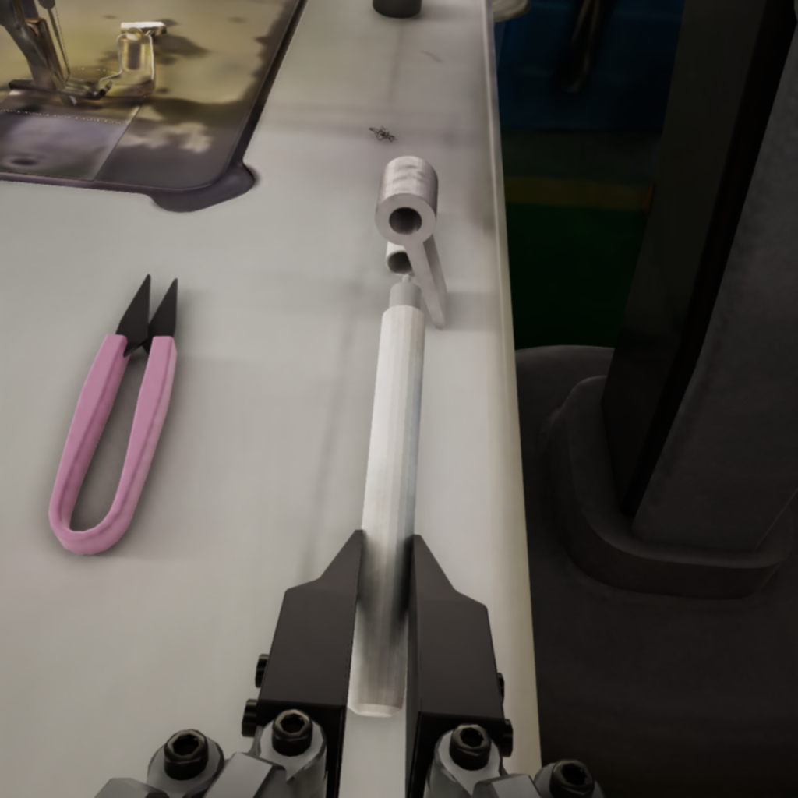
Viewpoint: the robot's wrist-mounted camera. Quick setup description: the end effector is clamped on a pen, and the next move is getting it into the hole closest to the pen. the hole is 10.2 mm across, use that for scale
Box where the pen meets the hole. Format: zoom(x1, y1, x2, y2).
zoom(350, 160, 560, 370)
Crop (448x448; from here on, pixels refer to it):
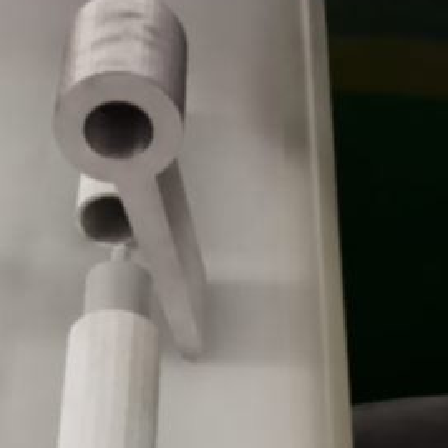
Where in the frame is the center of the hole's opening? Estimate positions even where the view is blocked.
(118, 131)
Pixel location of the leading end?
(122, 247)
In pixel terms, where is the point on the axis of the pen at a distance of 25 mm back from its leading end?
(110, 395)
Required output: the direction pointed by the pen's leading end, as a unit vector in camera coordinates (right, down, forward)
[0.06, -0.85, 0.52]
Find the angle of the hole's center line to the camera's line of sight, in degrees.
35.0 deg
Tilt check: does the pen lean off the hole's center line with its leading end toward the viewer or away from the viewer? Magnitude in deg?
Toward, 8.6 deg
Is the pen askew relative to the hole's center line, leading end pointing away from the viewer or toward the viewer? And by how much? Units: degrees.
Toward, 8.6 deg
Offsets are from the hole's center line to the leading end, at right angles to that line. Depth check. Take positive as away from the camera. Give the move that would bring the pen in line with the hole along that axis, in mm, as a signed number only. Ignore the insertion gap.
-2.0
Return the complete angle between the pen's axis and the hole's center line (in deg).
8.7 deg
